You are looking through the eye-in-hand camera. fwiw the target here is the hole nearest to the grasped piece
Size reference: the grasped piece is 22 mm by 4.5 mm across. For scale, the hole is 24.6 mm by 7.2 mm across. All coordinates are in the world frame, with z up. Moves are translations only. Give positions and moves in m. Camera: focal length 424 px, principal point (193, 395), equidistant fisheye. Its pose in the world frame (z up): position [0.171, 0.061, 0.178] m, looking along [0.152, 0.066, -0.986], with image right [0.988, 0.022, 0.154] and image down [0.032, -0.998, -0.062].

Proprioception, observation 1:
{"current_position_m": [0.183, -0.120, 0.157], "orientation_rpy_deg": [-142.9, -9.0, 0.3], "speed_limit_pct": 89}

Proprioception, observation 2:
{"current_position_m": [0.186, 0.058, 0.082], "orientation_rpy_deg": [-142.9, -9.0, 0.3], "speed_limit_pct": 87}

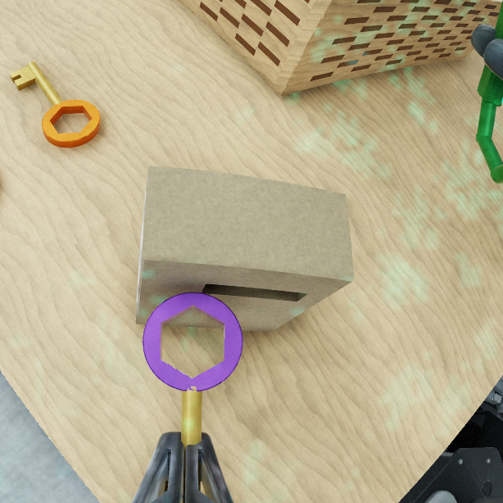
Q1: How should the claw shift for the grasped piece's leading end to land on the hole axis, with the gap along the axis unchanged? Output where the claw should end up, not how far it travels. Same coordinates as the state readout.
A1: [0.201, 0.058, 0.080]
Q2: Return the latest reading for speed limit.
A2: 87%
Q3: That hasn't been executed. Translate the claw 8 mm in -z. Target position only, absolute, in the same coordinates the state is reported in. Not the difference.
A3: [0.186, 0.058, 0.074]
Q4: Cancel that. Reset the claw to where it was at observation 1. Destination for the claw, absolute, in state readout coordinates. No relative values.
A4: [0.183, -0.120, 0.157]
